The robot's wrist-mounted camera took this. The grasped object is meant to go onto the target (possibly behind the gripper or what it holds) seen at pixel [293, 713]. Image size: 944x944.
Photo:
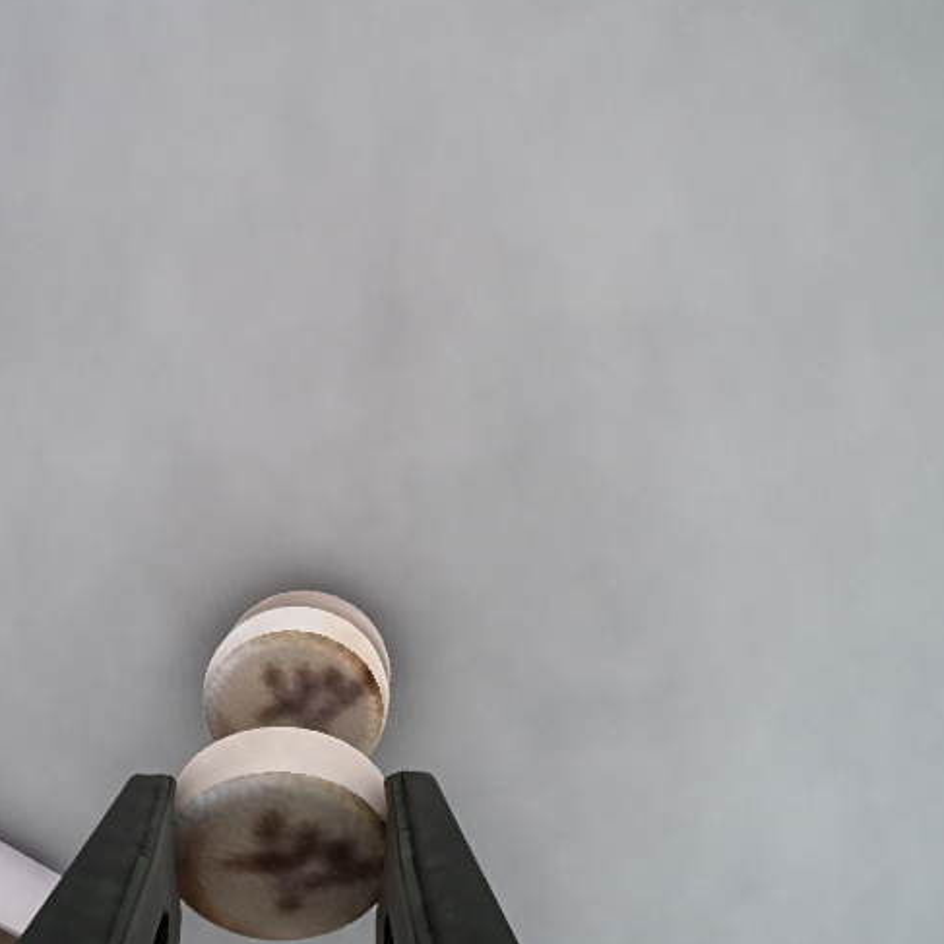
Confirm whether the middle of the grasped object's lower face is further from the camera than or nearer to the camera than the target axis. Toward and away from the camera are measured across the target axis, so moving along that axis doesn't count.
Further

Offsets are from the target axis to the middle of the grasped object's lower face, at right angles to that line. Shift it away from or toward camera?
Toward

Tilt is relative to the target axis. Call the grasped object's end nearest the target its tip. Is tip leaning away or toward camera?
toward

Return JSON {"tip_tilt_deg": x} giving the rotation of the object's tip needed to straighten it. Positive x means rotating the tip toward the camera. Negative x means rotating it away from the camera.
{"tip_tilt_deg": -3}

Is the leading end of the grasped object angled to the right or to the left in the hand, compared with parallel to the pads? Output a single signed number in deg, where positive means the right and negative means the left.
0

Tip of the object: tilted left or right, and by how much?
Left by 4°

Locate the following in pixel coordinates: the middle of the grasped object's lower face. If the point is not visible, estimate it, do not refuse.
[281, 812]

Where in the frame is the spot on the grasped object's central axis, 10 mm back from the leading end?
[279, 866]

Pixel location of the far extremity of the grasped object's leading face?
[268, 891]

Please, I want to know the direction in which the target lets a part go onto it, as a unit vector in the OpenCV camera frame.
[0.10, -0.13, 0.99]

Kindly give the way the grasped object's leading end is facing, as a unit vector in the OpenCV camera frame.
[0.05, -0.20, 0.98]

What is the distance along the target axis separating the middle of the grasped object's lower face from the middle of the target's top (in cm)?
2.27

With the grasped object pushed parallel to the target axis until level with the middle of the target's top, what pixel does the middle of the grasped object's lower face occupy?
[294, 724]
